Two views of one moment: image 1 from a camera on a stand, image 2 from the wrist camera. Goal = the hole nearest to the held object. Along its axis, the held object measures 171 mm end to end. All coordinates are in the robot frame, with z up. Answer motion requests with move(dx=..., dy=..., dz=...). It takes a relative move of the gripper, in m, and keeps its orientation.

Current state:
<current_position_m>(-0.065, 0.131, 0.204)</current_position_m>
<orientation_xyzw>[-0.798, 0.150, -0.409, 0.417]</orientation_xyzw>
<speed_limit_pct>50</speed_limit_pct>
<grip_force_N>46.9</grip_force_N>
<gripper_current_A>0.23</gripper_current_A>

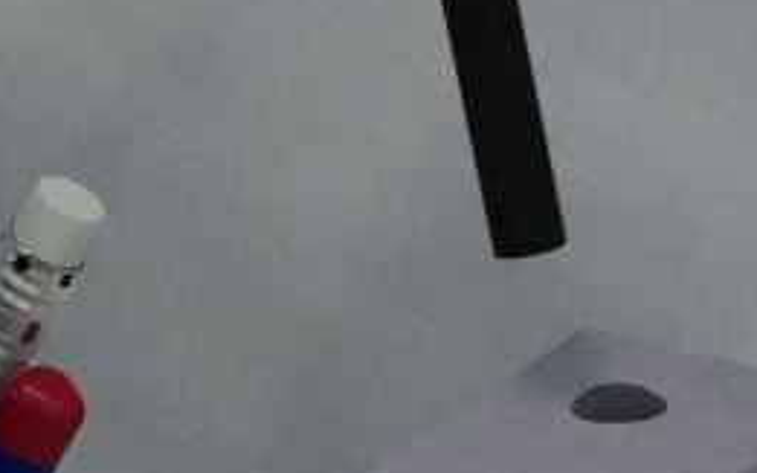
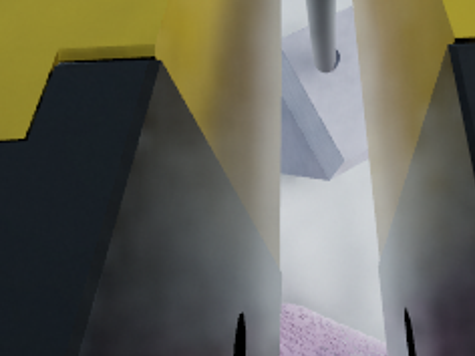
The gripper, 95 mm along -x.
move(dx=-0.095, dy=0.000, dz=0.000)

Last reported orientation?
[-0.798, 0.150, -0.409, 0.417]
